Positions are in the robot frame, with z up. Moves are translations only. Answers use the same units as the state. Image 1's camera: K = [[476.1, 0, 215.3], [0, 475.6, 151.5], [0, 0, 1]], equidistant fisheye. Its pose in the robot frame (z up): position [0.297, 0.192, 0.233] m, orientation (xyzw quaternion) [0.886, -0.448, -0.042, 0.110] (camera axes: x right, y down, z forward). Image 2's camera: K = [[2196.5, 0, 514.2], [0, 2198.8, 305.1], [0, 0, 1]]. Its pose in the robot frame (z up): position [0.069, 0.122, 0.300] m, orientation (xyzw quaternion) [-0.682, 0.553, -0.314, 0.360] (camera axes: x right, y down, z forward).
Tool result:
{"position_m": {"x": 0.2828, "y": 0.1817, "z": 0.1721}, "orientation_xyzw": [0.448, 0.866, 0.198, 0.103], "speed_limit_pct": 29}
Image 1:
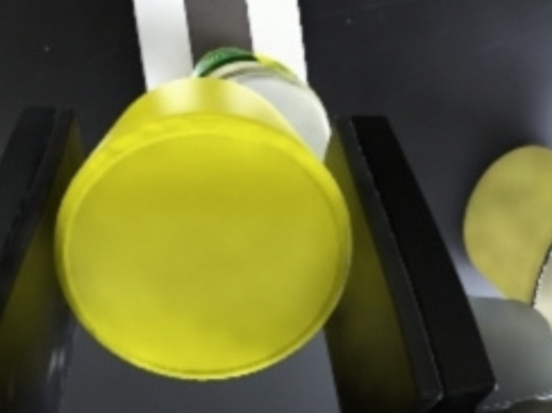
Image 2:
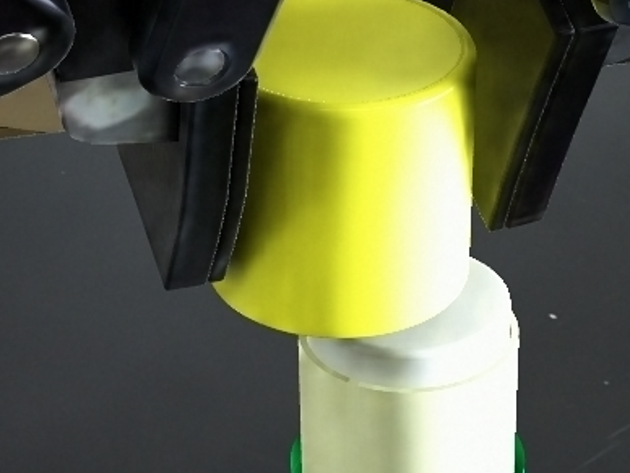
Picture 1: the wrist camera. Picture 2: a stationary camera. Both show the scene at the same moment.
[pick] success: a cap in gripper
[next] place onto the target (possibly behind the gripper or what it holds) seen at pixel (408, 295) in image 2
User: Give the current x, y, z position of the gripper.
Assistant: {"x": 0.2828, "y": 0.1817, "z": 0.1721}
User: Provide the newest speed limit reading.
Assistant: 29%
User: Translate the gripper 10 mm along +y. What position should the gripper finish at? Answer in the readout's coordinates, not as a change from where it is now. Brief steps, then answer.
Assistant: Now at {"x": 0.2828, "y": 0.1817, "z": 0.1721}
Move by {"x": 0.0000, "y": 0.0100, "z": 0.0000}
x: 0.2828 + 0.0000 = 0.2828
y: 0.1817 + 0.0100 = 0.1917
z: 0.1721 + 0.0000 = 0.1721
=> {"x": 0.2828, "y": 0.1917, "z": 0.1721}
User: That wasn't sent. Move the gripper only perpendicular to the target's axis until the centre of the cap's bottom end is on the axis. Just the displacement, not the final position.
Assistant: {"x": 0.0079, "y": -0.0066, "z": 0.0000}
